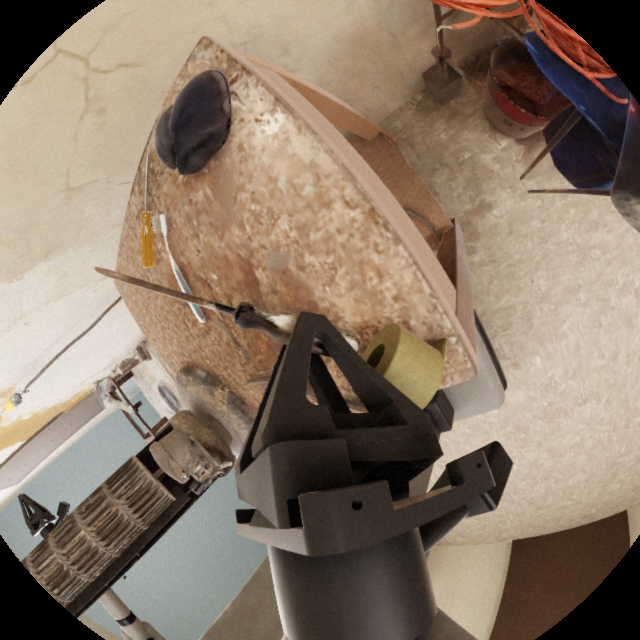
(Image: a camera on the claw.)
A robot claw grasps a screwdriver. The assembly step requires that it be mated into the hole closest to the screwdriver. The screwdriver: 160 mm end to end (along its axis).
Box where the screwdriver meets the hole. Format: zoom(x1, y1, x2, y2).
zoom(260, 270, 440, 450)
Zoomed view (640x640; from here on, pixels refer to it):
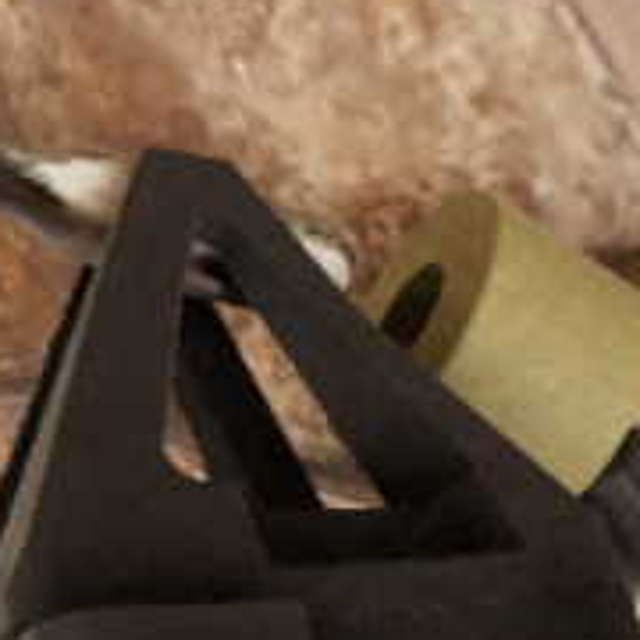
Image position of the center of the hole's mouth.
(406, 315)
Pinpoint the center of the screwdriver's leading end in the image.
(341, 277)
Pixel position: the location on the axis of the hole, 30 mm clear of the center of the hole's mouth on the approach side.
(245, 222)
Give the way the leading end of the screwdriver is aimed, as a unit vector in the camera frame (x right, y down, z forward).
[0.93, 0.28, 0.25]
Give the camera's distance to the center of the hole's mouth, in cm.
15.1 cm
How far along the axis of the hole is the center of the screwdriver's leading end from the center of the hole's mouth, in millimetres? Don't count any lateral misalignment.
11.4 mm
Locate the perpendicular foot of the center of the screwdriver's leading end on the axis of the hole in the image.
(347, 281)
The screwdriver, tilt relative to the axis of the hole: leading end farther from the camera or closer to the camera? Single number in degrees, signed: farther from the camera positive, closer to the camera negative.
8
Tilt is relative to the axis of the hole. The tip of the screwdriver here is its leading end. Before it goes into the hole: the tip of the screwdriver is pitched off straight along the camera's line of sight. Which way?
Away from the lens
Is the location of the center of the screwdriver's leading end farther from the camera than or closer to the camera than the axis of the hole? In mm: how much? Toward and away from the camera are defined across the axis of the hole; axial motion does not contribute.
Farther, 4.3 mm
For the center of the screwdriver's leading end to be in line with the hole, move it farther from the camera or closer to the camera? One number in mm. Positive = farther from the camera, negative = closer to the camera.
-4.3
